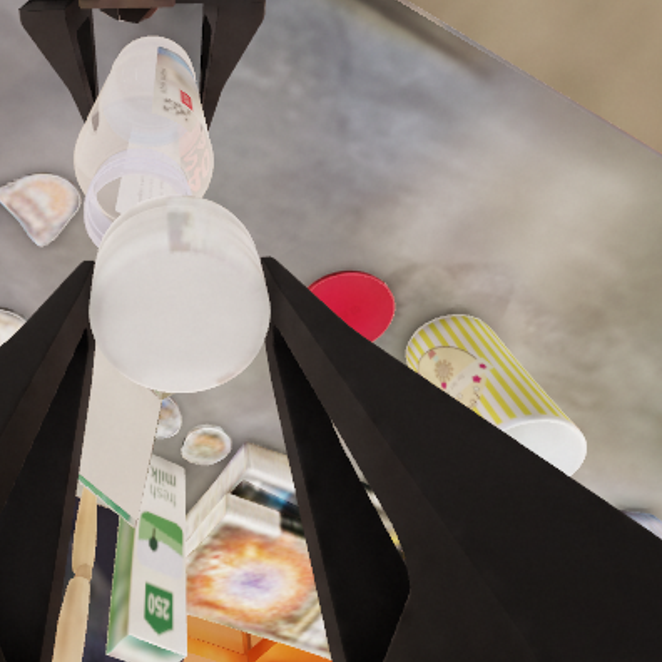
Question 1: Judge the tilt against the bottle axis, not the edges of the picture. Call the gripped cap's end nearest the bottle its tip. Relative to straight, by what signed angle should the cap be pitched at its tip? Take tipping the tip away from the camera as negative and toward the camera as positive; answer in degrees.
+5°
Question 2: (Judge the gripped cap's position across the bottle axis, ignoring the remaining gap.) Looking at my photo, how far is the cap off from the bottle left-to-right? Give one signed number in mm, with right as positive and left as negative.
+11.9 mm
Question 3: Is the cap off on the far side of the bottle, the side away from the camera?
No
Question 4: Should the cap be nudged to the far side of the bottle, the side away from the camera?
Yes
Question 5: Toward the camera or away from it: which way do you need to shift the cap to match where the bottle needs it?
Away
